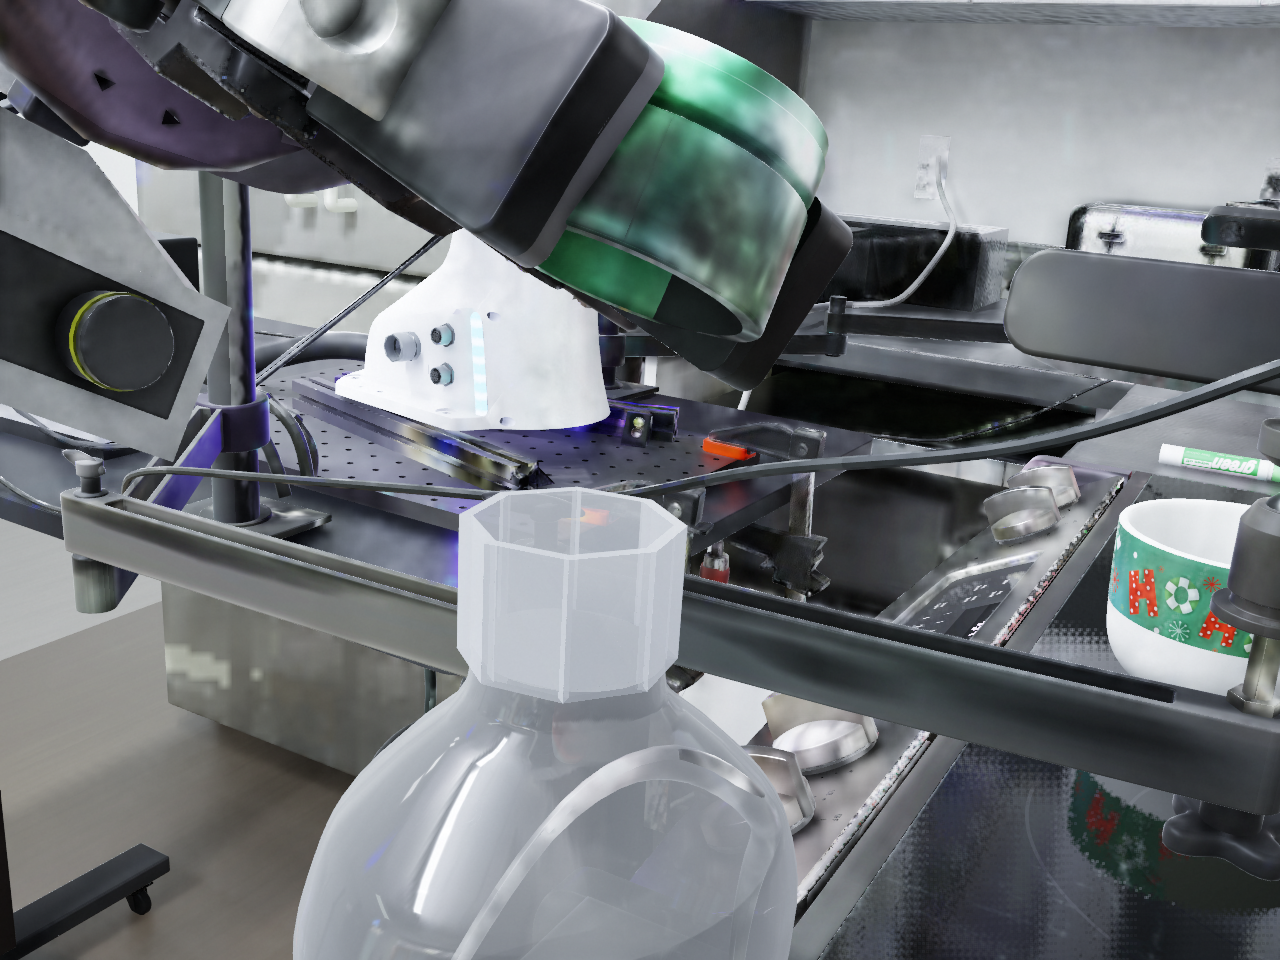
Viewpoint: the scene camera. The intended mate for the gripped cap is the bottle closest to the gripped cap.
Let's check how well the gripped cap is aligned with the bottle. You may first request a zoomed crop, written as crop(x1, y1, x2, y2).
crop(100, 30, 890, 820)
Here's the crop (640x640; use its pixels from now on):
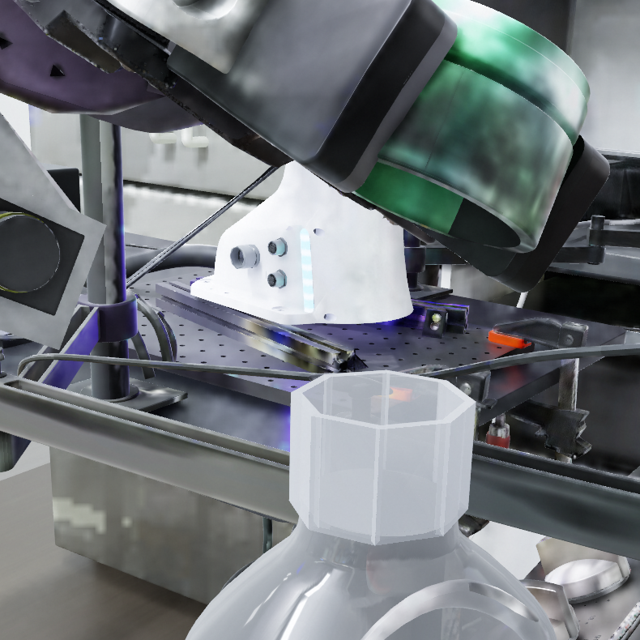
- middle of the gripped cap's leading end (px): [418, 202]
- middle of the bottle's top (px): [383, 396]
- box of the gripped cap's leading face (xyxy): [302, 145, 535, 253]
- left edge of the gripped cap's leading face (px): [302, 155]
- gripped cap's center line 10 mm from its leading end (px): [449, 128]
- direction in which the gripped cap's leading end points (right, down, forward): [-0.38, 0.93, -0.05]
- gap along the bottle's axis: 28 mm
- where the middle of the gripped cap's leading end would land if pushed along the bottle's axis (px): [408, 417]

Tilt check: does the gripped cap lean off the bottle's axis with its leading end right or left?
left

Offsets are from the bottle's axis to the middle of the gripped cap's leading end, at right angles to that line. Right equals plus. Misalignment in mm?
3 mm

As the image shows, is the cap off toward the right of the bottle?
Yes

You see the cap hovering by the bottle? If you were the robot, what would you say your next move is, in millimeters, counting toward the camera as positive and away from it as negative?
-8 mm

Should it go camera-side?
No.

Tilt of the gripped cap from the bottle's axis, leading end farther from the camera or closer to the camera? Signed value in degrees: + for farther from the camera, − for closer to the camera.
-19

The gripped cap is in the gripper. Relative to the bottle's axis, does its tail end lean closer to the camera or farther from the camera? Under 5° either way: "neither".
farther
